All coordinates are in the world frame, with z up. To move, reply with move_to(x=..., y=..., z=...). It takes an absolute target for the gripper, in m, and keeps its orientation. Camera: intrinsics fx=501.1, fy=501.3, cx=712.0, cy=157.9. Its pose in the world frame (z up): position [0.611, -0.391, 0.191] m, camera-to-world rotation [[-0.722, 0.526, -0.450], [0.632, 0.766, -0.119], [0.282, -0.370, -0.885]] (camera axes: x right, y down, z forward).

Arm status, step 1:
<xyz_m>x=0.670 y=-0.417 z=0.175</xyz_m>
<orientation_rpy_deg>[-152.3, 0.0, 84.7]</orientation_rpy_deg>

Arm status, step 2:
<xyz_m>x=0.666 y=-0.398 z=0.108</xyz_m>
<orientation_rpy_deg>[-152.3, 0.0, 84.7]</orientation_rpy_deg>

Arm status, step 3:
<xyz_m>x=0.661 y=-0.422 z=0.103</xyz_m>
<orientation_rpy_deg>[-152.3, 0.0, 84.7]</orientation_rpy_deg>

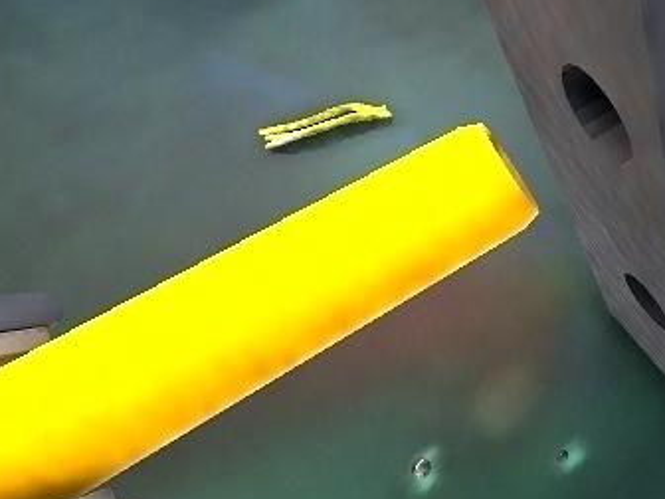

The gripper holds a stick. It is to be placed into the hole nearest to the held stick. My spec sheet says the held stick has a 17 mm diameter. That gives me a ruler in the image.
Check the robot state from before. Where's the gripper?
x=0.661 y=-0.422 z=0.103
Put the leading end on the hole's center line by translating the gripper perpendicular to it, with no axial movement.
move_to(x=0.661, y=-0.421, z=0.105)
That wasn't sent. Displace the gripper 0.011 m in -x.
move_to(x=0.650, y=-0.422, z=0.103)
